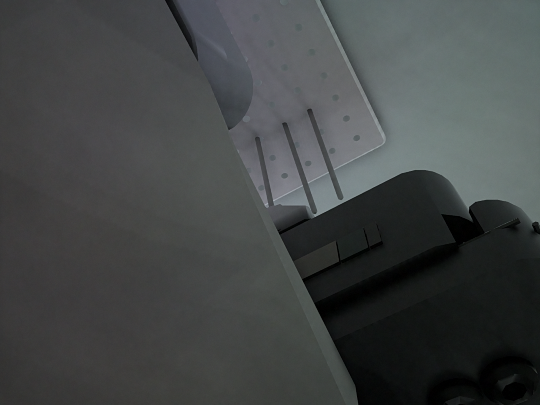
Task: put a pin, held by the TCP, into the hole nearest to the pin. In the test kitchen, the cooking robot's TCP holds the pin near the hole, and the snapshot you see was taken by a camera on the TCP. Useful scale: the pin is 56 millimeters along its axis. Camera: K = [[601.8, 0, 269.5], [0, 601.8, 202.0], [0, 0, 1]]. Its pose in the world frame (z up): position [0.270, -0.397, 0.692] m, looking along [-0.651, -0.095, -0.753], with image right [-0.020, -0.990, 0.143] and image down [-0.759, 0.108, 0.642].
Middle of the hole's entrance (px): [259, 138]
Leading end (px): [257, 137]
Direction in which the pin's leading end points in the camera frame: [-0.13, -0.64, 0.76]
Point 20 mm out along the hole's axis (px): [267, 173]
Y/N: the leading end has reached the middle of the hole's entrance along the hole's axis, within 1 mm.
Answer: Yes
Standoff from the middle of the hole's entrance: 1 mm
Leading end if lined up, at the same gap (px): [260, 140]
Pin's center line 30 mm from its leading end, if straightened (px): [269, 191]
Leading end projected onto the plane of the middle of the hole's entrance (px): [256, 136]
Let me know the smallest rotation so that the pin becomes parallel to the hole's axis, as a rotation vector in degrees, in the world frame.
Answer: [1, 0, 0]
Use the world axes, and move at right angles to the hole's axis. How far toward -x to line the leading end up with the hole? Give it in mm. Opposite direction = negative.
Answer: 1
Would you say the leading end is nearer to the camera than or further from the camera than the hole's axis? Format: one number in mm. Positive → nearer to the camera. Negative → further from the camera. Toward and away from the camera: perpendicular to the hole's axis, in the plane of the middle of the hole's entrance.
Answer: 1
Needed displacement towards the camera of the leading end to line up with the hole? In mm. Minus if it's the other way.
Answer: -1
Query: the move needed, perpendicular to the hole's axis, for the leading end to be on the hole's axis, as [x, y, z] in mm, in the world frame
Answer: [-1.1, -1.0, 0.0]
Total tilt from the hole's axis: 0.6°
